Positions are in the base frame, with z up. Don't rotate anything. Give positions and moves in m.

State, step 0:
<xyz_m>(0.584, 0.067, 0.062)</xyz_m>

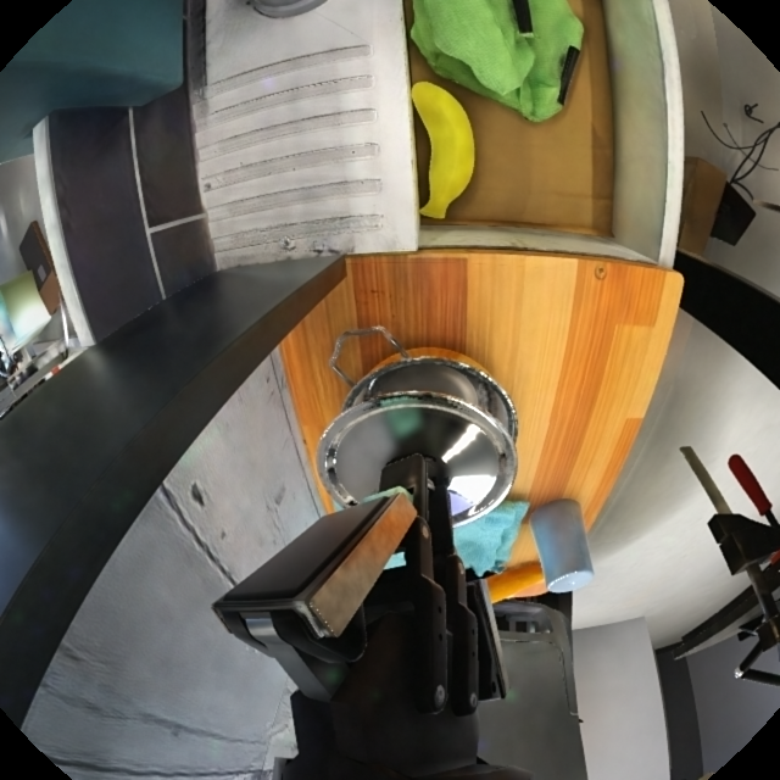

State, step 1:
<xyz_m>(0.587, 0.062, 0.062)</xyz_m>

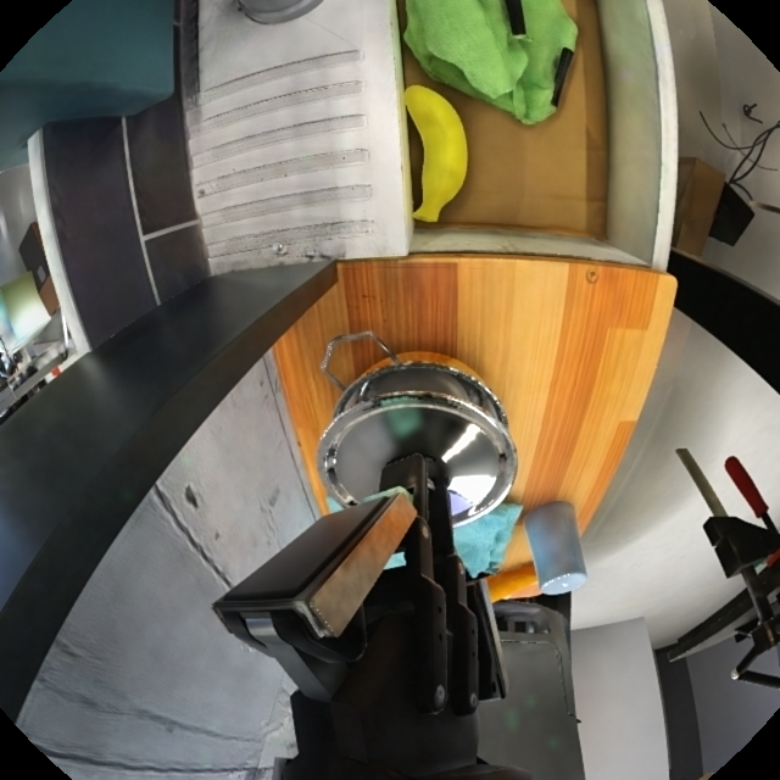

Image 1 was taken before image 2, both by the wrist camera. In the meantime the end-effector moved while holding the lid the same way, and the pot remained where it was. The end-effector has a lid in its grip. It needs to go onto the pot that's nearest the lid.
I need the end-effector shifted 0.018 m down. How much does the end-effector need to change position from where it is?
(0.000, 0.000, -0.018)

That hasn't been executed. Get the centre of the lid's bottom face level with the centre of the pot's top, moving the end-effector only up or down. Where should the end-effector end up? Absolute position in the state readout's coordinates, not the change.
(0.587, 0.062, 0.036)
